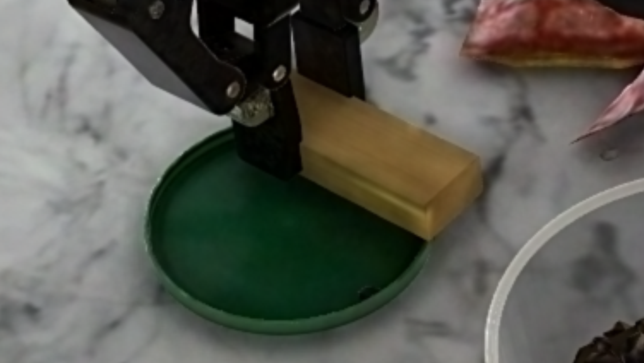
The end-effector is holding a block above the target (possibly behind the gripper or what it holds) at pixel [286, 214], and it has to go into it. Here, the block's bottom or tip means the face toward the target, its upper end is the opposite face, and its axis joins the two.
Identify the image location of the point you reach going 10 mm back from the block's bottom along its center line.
[352, 142]
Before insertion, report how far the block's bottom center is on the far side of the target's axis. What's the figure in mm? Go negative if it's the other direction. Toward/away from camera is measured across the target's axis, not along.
14.3
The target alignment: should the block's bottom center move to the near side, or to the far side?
Near side
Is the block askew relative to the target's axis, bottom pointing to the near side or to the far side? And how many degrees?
Near side, 1 degree
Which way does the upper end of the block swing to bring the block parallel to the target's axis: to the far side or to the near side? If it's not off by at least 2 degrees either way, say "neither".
neither
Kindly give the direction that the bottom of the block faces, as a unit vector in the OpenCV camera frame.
[0.22, 0.70, 0.68]
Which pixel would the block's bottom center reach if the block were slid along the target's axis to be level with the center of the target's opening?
[356, 172]
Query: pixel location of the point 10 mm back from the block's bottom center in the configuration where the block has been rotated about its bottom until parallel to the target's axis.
[353, 142]
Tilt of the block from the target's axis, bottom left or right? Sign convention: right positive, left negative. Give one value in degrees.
2
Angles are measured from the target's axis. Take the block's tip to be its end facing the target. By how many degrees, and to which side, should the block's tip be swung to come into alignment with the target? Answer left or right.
2 degrees, left
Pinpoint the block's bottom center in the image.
[355, 166]
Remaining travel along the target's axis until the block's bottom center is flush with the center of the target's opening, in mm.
2.8 mm
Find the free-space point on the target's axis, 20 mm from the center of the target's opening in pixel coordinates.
[281, 166]
